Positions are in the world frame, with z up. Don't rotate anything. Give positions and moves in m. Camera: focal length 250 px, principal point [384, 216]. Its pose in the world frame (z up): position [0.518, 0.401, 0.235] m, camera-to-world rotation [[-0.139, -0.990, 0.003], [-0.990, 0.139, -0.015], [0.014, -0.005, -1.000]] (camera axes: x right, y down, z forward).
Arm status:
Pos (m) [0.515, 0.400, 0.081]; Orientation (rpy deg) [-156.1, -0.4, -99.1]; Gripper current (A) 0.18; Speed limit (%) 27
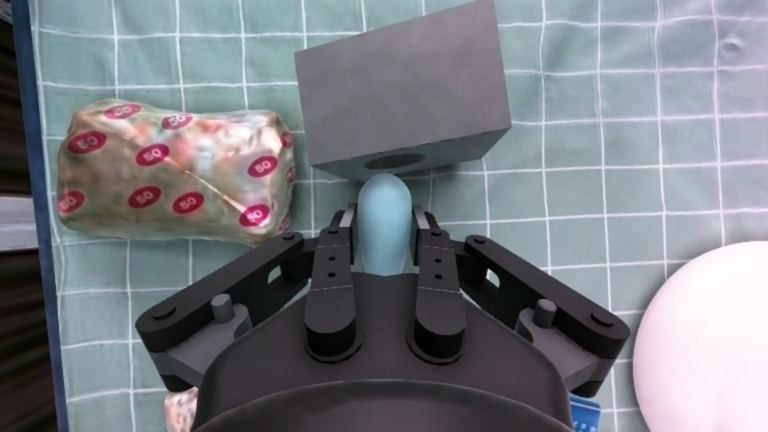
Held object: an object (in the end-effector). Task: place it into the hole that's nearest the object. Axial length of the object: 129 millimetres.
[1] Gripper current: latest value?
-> 0.18 A
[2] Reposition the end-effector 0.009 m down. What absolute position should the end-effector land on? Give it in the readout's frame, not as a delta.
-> [0.515, 0.400, 0.072]
